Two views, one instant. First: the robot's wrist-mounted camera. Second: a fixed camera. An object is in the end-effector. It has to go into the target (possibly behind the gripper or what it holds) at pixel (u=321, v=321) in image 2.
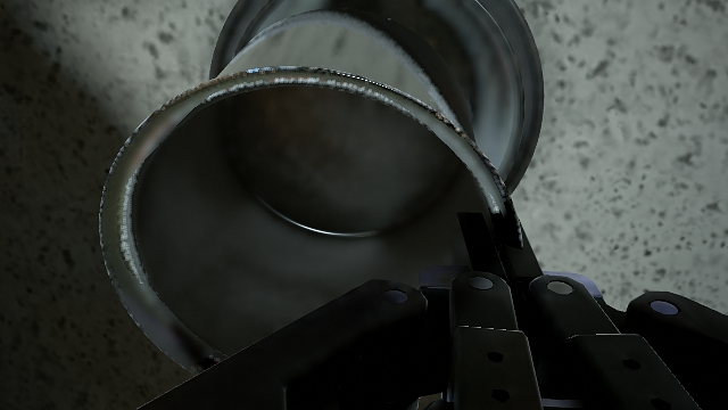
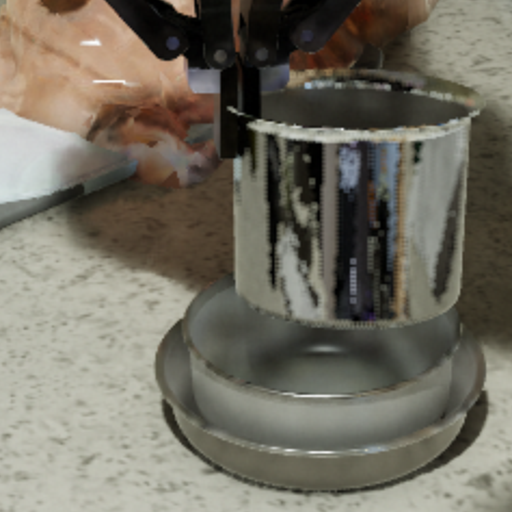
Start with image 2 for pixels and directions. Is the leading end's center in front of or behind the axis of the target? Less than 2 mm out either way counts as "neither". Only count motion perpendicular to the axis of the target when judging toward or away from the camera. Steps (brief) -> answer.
Image 2: leading end at (347, 294), target at (321, 321)
Image 1: leading end at (342, 133), target at (373, 120)
Let g be the gap along the axis, d the offset away from image 2's camera, and s the offset to the right in image 2
s ≈ 10.1 mm
In image 2 it looks 10.9 mm out along the axis: 0.87 g + 0.5 d = 10.9
In image 1 it looks 5.3 mm out along the axis: 0.23 g + 0.96 d - 0.16 s = 5.3
Solving: g = 9.7 mm, d = 4.9 mm
Answer: behind
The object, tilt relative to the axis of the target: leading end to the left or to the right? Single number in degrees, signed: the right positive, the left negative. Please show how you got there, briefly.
Leading end at (347, 294)
50 mm back along its center line: (350, 173)
If it were straight, that would be at (349, 181)
The difference has a component of 1.0 px to the right
At about 2.55 px/mm, that's 1.0 / 2.55 = 0.4 mm
Its tail end leans asin(0.4 / 50) = 0° that way
Answer: 0
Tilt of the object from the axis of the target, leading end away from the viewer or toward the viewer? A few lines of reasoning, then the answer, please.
If it were straight, the object would be seen about 61° from end-on
It's seen about 72° from end-on
Its tail end leans 72 - 61 = 11° away from the viewer, so its leading end points toward the viewer
Answer: toward
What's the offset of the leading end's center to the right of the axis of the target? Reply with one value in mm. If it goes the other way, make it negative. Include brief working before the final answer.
Leading end at (347, 294), target at (321, 321)
Gap along the axis ≈ 9.8 mm
Pushed straight in, it lands at (347, 316)
Its miss has a component of 25.2 px to the right
Scale that way ≈ 2.5 px/mm
Offset = 25.2 / 2.5 = 10.1 mm
Answer: 10.1
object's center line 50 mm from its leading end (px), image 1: (324, 206)
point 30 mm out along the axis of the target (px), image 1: (372, 141)
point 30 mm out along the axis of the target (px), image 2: (322, 255)
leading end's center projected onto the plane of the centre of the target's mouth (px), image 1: (344, 126)
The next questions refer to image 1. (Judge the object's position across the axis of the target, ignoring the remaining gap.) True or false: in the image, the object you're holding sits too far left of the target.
True
